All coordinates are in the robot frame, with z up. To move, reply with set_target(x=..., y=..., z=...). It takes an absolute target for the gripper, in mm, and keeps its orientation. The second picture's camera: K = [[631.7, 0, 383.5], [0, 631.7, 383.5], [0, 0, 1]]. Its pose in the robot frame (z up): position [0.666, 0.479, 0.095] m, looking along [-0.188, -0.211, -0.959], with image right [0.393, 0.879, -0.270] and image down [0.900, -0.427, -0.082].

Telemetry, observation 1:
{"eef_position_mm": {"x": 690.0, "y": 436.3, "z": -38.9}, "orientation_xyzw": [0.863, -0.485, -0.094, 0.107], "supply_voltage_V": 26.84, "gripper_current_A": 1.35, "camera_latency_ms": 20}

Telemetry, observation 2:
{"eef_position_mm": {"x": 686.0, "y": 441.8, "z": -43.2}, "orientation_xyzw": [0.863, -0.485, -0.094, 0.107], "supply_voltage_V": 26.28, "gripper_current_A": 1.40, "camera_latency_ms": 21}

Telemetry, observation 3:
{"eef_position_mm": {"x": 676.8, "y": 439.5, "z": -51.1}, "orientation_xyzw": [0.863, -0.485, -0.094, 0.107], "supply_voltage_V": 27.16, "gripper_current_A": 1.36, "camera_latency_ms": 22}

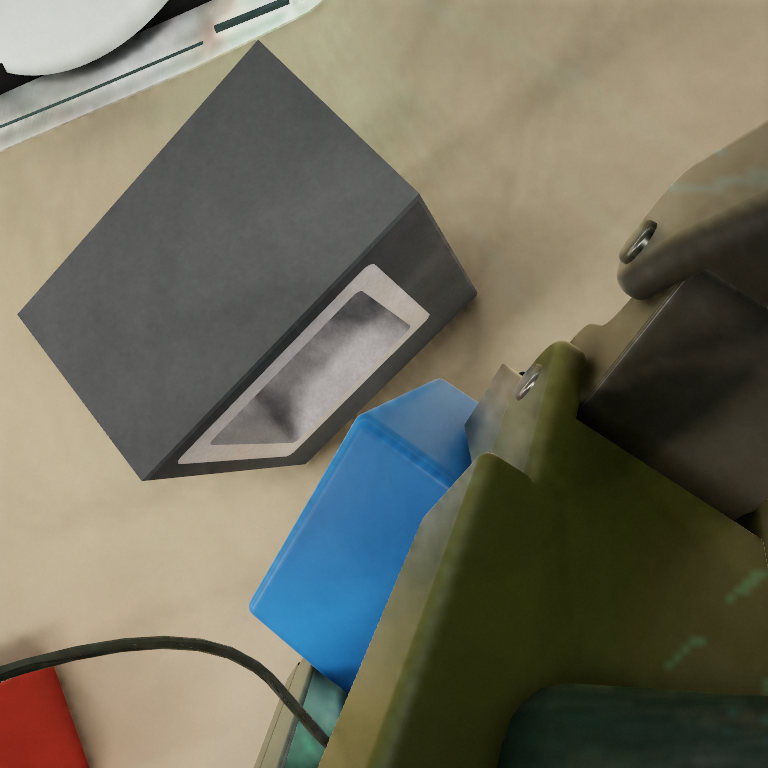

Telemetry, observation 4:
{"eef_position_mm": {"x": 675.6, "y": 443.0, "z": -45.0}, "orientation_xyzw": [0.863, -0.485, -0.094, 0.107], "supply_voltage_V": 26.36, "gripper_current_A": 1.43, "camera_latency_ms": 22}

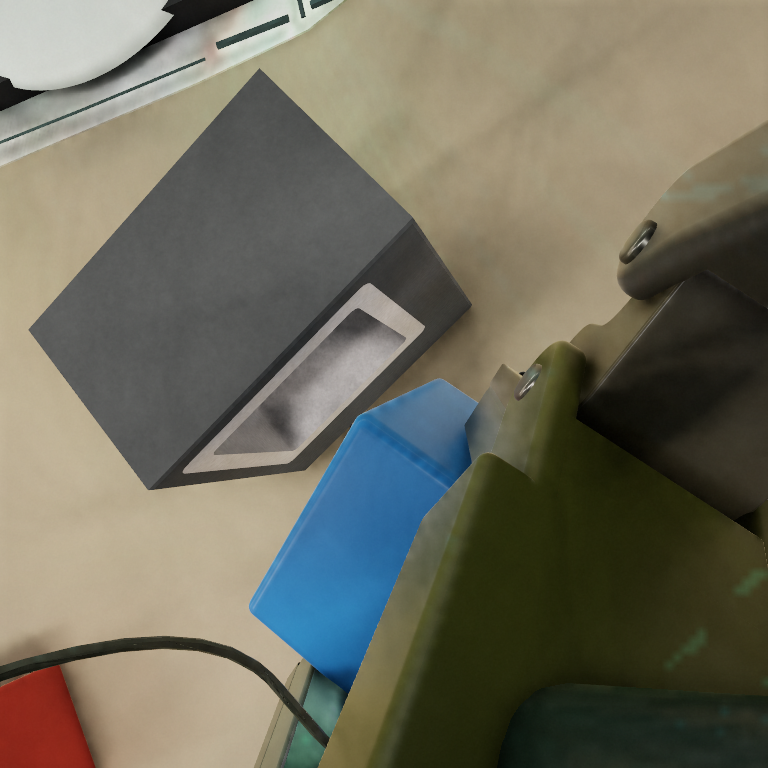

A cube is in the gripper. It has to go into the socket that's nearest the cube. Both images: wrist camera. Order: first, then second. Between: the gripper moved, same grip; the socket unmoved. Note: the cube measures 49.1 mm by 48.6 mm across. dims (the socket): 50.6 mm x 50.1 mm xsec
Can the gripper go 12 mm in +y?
set_target(x=675.6, y=455.0, z=-45.0)
